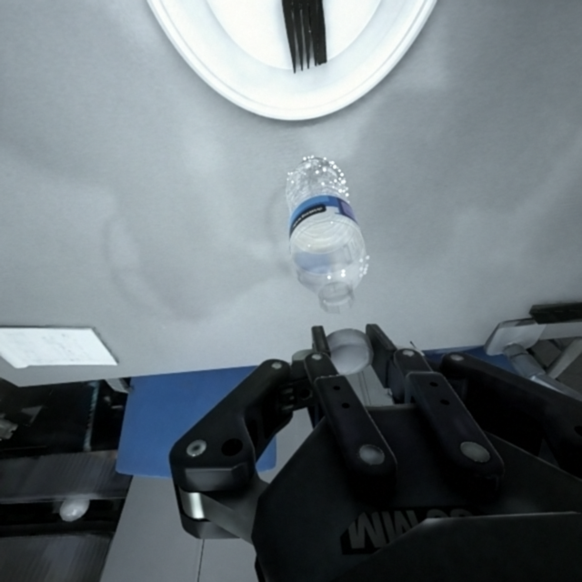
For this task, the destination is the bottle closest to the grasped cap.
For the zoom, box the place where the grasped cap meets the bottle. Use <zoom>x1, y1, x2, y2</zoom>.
<zoom>270, 270, 390, 390</zoom>
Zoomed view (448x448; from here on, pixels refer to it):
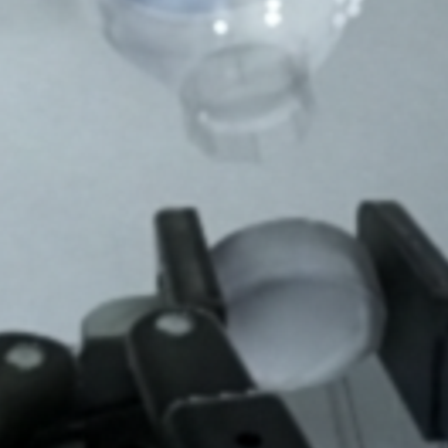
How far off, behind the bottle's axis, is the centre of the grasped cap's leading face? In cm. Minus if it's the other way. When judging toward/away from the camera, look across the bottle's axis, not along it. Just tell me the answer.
0.3
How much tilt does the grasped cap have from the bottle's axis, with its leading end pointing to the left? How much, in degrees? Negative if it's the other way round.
1.1
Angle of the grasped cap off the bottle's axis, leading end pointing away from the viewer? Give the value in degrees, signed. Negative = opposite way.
6.3
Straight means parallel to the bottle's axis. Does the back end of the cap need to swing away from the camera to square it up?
Yes
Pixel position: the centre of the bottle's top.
[251, 124]
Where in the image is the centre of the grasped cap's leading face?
[280, 276]
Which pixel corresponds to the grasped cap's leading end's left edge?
[191, 292]
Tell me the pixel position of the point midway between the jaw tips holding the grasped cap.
[275, 258]
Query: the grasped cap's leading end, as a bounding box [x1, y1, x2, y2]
[190, 214, 371, 332]
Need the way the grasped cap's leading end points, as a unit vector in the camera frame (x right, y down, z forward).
[-0.02, -0.63, 0.78]
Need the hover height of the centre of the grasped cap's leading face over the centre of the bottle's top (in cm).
3.1 cm
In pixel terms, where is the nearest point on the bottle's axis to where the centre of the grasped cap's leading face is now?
[280, 267]
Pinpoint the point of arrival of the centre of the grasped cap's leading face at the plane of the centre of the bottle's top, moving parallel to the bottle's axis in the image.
[251, 133]
